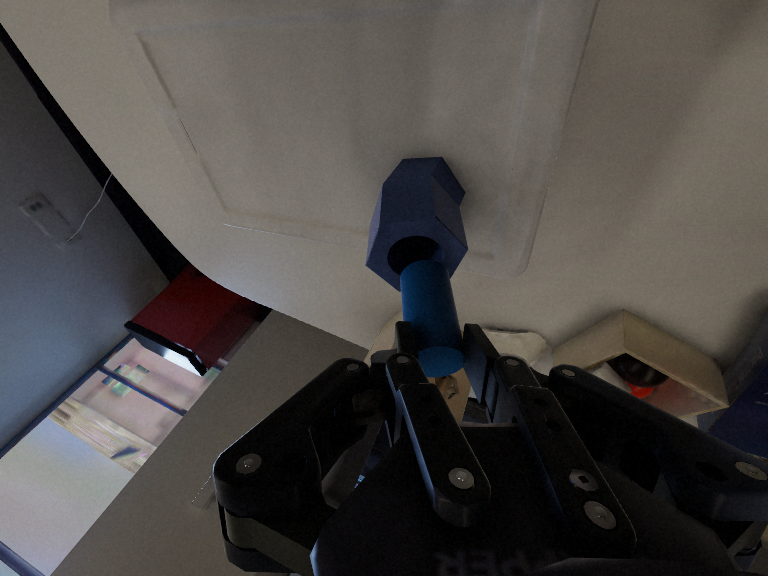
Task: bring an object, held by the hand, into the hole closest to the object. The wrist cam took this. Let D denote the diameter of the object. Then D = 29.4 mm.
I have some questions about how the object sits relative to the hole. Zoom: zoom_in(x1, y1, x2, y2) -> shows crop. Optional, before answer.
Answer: zoom_in(330, 190, 520, 380)
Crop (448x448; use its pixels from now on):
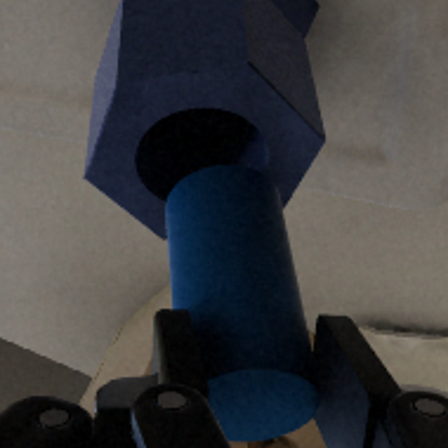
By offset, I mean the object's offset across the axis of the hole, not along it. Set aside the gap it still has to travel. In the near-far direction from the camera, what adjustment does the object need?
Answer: Move it nearer the camera.
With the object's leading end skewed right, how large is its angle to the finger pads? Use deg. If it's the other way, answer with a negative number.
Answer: -1
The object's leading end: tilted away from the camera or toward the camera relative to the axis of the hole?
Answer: Toward
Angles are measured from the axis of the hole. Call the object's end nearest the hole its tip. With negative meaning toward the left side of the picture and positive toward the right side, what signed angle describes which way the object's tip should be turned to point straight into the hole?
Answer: +3°
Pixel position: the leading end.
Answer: [222, 205]
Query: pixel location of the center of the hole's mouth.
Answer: [201, 161]
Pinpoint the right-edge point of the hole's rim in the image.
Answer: [268, 157]
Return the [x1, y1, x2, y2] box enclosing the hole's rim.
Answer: [135, 107, 268, 208]
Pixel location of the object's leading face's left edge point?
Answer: [165, 210]
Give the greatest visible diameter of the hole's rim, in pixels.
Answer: 133
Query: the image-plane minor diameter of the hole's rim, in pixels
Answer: 101
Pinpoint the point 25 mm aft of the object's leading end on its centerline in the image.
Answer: [232, 281]
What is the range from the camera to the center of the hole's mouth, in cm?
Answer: 20.7 cm
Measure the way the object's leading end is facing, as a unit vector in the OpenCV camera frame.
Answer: [-0.02, -0.73, 0.68]
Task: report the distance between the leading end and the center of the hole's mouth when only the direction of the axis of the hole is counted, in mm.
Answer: 9
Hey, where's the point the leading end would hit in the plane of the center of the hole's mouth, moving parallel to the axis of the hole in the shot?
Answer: [220, 183]
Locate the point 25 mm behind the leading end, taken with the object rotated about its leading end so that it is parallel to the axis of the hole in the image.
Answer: [227, 279]
